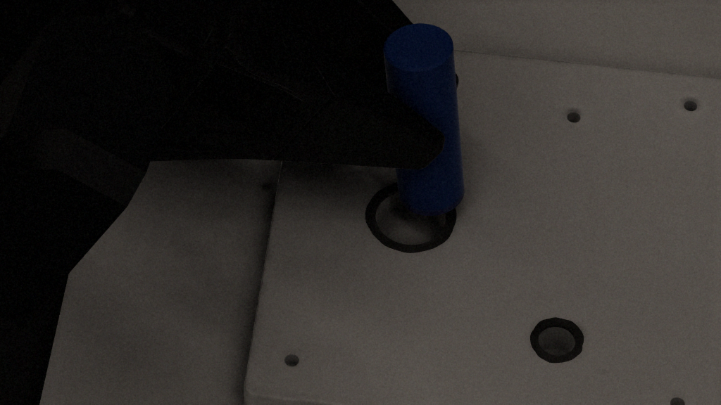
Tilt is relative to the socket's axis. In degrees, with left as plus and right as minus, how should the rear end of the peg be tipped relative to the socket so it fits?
-7°

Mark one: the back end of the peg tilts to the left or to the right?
left

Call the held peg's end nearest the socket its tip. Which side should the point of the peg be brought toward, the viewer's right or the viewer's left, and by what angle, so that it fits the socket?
The viewer's left, 7°

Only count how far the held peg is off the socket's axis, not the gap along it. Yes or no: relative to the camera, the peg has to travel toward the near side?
Yes

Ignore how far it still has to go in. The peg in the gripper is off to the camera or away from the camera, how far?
Away from the camera, 5.8 mm.

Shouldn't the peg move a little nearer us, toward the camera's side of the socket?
Yes

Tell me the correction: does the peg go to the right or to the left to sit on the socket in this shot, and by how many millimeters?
To the left, 4.6 millimeters

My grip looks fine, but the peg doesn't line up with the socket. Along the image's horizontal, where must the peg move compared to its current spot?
To the left of it.

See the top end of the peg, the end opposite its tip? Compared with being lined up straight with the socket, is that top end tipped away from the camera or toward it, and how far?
Away from the camera, 5 degrees.

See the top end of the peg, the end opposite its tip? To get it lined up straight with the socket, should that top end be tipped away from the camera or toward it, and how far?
Toward the camera, 5 degrees.
